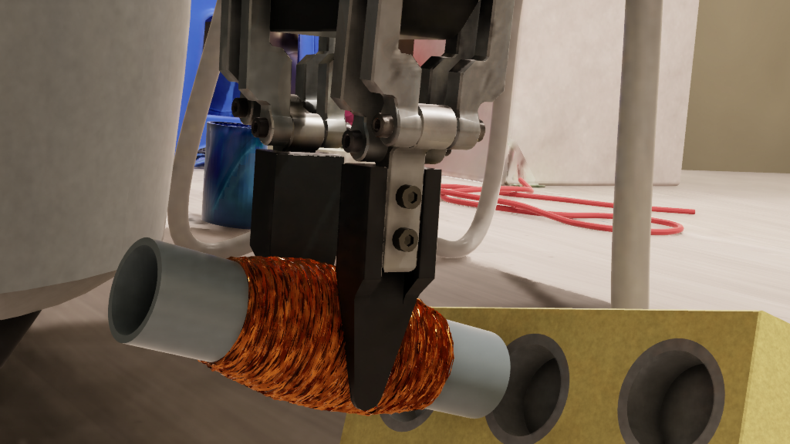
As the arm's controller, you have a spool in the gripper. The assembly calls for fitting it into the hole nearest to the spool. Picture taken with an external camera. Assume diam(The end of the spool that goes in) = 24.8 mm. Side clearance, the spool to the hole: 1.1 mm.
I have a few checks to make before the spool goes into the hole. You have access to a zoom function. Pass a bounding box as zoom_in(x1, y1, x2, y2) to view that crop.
zoom_in(210, 24, 630, 444)
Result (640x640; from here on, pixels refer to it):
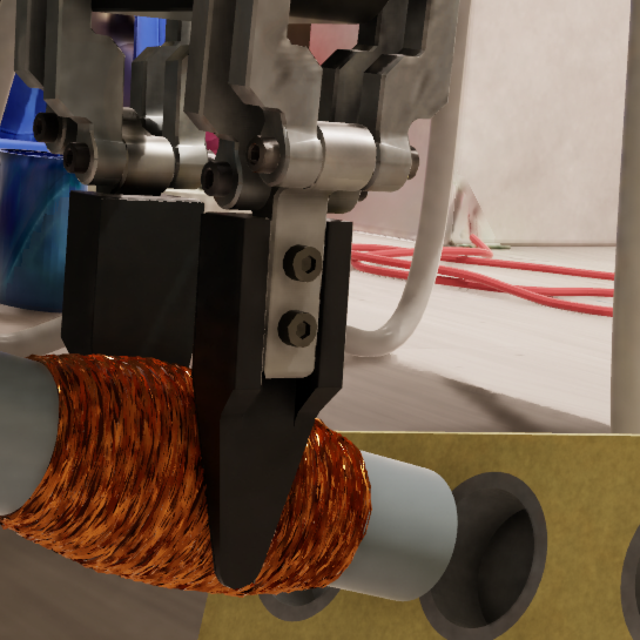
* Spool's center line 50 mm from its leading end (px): (192, 480)
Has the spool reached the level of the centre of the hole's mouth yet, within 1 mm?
No
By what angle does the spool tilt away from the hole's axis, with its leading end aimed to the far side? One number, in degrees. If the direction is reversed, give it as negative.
-1
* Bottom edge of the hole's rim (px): (457, 626)
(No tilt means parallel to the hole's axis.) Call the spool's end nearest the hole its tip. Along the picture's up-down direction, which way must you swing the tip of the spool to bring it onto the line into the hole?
Downward
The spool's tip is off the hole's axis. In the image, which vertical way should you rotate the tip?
Down
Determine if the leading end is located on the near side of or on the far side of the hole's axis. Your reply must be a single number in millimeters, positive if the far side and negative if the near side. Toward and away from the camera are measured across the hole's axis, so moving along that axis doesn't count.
0.6
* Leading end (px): (410, 534)
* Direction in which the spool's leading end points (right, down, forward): [0.77, 0.25, 0.58]
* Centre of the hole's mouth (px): (480, 557)
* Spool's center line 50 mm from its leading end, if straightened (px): (200, 463)
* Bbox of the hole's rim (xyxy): [428, 487, 534, 628]
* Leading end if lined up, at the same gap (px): (412, 534)
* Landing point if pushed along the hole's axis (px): (477, 556)
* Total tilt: 4°
